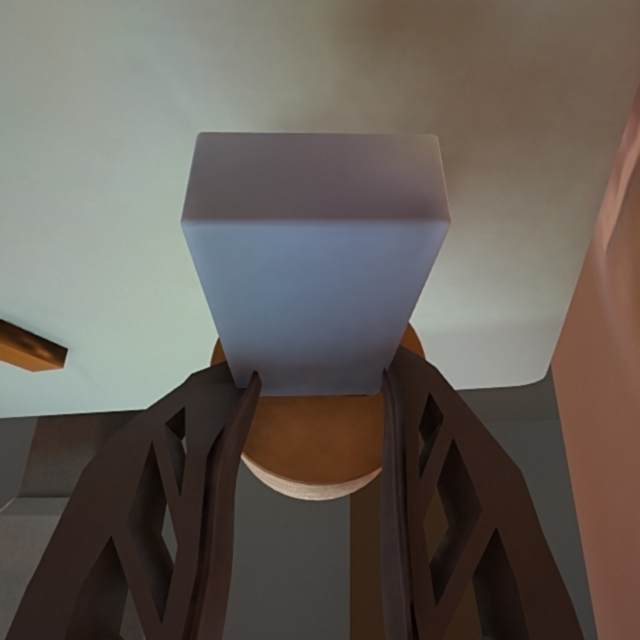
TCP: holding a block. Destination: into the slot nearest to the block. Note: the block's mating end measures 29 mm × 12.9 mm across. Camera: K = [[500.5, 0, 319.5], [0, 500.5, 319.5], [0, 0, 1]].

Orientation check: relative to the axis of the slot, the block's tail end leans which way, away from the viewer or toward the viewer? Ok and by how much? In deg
4° away

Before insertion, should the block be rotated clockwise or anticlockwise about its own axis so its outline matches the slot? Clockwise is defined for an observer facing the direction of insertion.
clockwise

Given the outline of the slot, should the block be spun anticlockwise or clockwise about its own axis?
clockwise

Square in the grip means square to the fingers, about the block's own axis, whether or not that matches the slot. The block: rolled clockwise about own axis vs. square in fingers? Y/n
no

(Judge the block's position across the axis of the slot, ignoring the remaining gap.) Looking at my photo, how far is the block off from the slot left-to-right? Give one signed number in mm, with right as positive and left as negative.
-2.3 mm

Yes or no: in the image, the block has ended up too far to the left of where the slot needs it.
Yes

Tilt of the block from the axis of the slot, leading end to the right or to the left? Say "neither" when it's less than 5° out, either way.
neither

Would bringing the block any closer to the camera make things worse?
Yes

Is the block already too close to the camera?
Yes

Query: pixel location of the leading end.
(309, 370)

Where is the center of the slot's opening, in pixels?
(319, 370)

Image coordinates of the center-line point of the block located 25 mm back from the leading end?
(311, 313)

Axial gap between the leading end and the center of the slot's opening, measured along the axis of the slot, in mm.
23.9 mm

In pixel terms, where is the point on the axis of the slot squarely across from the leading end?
(321, 334)

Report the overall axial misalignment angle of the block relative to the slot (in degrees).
4
